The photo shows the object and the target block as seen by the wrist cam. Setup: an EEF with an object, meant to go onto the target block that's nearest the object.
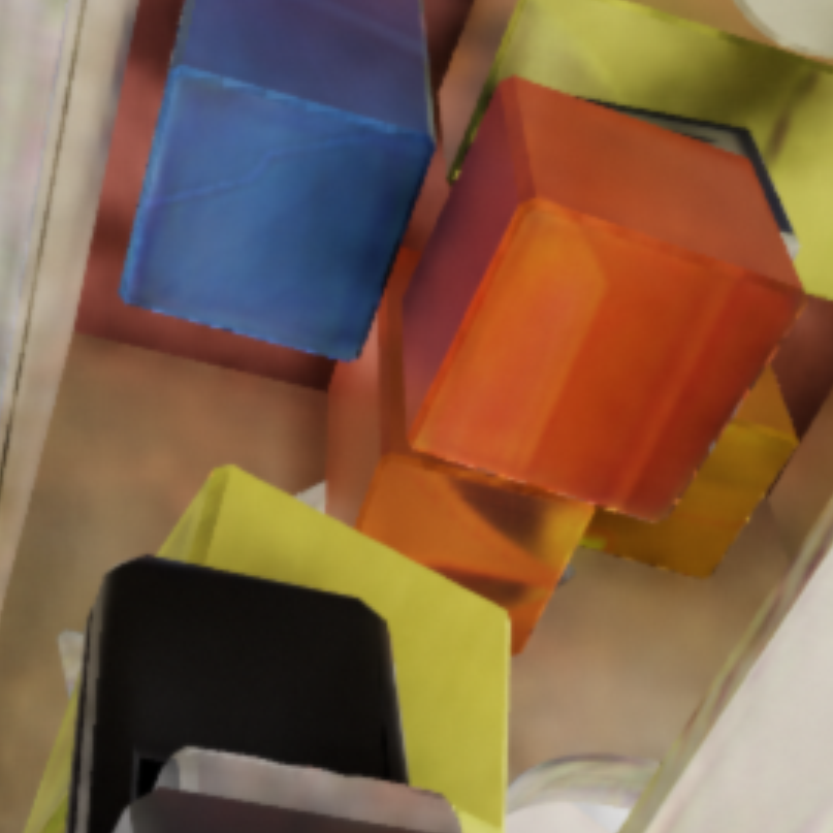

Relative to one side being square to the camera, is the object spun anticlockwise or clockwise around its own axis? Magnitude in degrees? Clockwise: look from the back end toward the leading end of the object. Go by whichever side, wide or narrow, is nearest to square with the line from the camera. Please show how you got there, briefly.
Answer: Across its leading end, its midline runs from (145, 568) to (425, 712)
Square to the camera, that would run from (129, 611) to (447, 673)
So it's rolled about 21° clockwise
So: clockwise, 21°
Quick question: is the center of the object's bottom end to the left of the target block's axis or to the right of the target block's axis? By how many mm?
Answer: right, 4.5 mm
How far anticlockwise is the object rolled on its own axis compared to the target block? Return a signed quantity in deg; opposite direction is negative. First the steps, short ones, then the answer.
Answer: Across its leading end, its midline runs from (145, 568) to (425, 712)
Matched to the target block, that would run from (133, 594) to (441, 689)
So it's rolled about 13° clockwise
So: -13
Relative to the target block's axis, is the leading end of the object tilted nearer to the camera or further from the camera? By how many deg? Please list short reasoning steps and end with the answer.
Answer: If it were straight, the object would be seen about 43° from end-on
It's seen about 41° from end-on
Its back end leans 43 - 41 = 2° nearer to the camera, so its leading end points further from the camera
So: further, 2°
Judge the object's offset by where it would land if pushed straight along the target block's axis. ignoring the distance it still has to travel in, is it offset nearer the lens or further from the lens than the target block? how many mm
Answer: further from the lens, 16.0 mm
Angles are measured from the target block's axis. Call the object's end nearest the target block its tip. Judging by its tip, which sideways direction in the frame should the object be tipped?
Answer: Left
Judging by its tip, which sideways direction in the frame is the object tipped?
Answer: Right
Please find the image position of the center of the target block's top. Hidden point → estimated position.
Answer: (270, 226)
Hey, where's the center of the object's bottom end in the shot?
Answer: (287, 642)
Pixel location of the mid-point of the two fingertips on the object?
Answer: (191, 751)
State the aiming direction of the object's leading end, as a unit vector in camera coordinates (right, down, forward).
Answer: [0.15, -0.62, 0.77]
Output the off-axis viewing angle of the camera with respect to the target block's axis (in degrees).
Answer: 28°
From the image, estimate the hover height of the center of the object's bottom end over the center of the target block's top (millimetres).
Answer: 49.7 mm
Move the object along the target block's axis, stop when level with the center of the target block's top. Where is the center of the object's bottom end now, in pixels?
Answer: (301, 353)
